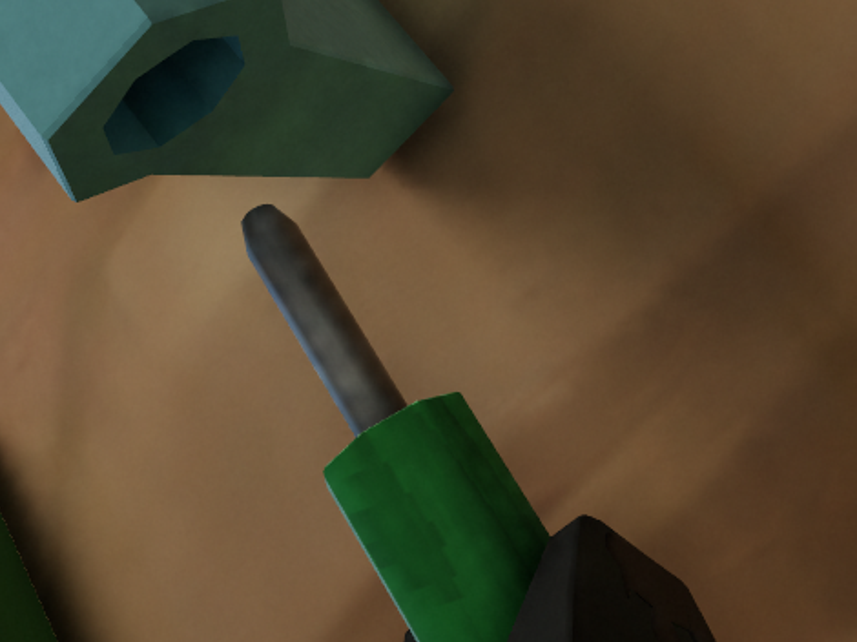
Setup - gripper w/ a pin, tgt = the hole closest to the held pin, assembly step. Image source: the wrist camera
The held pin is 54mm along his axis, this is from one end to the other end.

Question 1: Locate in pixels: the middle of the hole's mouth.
[175, 95]
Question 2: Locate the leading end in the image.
[255, 212]
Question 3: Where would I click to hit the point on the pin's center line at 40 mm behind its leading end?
[497, 614]
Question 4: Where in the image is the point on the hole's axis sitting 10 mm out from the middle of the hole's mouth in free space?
[243, 181]
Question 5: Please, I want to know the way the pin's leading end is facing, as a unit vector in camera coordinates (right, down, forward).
[-0.49, -0.78, 0.40]
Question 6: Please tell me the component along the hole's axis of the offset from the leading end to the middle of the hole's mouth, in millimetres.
9 mm
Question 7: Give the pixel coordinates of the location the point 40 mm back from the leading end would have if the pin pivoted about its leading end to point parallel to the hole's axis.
[545, 580]
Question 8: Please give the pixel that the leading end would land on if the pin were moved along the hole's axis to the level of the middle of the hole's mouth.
[197, 138]
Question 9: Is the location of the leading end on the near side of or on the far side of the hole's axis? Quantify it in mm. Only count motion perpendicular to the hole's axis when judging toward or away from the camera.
far side, 10 mm
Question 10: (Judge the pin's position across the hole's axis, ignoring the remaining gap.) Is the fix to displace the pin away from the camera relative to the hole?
No
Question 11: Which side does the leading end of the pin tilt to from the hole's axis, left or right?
right
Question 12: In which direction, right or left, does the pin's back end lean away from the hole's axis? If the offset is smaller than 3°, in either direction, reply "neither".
left
